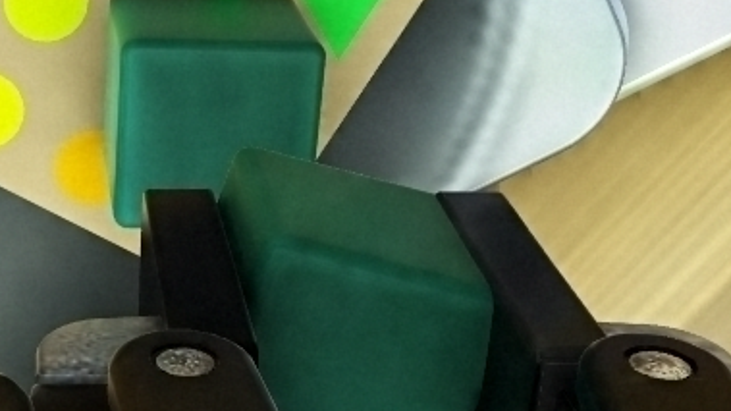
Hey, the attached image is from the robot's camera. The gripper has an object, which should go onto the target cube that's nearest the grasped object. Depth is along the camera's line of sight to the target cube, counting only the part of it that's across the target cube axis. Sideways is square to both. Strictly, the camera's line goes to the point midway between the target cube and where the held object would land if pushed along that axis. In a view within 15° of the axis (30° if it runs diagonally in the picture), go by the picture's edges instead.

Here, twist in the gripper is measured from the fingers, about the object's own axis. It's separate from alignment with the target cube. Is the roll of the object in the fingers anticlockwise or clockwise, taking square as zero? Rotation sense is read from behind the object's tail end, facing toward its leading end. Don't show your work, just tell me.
clockwise

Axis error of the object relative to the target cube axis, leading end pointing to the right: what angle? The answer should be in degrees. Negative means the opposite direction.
1

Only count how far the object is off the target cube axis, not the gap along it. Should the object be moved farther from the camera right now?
No

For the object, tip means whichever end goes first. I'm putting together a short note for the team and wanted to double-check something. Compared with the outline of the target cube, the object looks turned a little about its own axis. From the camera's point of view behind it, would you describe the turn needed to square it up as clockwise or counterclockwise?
Counterclockwise

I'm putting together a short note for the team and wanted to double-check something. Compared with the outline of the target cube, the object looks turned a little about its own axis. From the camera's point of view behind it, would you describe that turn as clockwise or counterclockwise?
Clockwise

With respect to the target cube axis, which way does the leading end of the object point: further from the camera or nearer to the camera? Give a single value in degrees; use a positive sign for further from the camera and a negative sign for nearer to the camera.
0
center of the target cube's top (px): (219, 142)
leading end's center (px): (309, 268)
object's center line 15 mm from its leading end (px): (334, 334)
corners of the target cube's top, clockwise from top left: (123, 44), (328, 47), (309, 234), (114, 232)
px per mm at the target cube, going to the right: 8.0
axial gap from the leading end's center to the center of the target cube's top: 26.8 mm
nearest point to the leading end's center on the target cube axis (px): (249, 230)
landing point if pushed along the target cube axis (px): (271, 176)
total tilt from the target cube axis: 1 deg
